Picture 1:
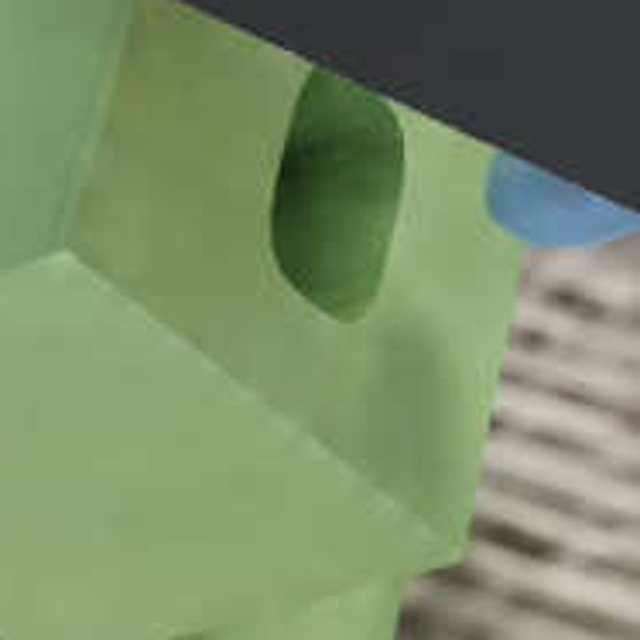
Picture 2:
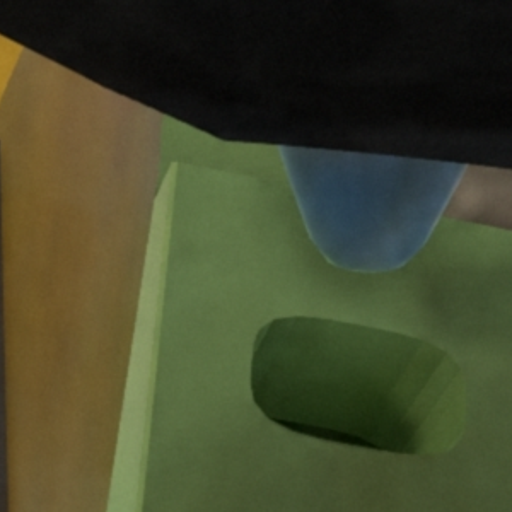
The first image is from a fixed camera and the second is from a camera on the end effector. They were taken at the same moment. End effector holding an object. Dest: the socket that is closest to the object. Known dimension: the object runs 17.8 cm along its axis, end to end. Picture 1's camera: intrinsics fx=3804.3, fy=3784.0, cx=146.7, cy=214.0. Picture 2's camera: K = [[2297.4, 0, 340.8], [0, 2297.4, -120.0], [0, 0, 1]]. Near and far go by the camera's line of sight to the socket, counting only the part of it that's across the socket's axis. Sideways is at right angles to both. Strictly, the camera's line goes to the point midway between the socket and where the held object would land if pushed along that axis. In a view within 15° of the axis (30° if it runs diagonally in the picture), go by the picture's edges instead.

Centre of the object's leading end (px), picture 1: [491, 212]
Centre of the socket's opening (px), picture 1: [339, 190]
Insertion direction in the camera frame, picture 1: [-0.71, 0.26, 0.66]
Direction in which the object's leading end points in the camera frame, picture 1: [-0.77, 0.44, 0.47]
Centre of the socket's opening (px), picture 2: [359, 384]
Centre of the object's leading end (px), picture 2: [365, 255]
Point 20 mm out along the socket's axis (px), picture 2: [470, 215]
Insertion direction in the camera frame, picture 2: [-0.30, 0.63, 0.72]
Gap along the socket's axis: 4 mm
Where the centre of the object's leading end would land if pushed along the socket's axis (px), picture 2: [343, 291]
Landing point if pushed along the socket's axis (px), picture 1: [424, 235]
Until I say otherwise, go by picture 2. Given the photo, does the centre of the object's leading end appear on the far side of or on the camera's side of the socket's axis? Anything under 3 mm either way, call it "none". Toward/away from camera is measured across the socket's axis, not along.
Far side
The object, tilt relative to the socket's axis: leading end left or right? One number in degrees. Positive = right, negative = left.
+15
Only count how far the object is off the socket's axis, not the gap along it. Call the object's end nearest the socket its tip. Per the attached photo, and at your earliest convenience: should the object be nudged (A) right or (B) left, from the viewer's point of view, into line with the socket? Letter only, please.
A
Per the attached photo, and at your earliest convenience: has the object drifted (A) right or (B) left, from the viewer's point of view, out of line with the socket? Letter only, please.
B
